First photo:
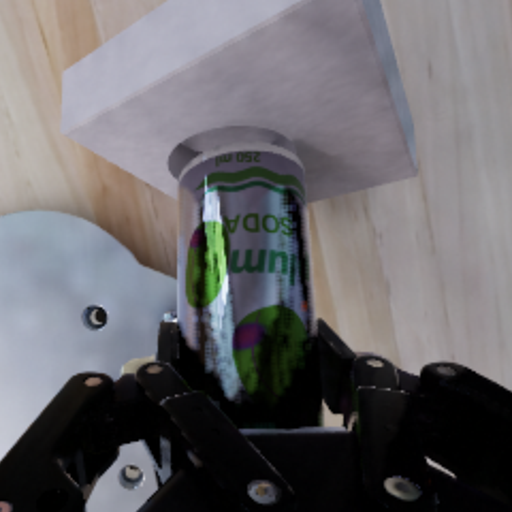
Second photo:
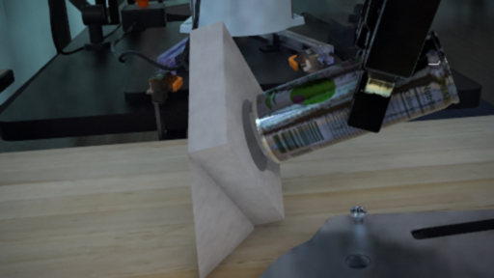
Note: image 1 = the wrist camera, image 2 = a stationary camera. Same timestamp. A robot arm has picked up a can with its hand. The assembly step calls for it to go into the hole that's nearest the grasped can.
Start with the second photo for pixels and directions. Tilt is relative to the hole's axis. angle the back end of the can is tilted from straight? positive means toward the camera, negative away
+2°
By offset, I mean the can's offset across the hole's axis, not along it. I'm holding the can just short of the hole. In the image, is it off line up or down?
up
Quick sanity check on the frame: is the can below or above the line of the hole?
Above
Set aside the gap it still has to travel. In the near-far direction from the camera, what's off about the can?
It's too far from the camera.
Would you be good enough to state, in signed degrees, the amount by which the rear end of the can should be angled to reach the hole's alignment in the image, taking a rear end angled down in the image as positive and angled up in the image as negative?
+5°
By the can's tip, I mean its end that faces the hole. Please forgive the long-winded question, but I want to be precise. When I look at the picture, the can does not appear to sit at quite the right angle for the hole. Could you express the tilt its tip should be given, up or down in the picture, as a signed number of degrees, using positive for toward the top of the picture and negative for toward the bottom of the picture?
+5°
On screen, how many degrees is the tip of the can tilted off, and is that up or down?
5°, down
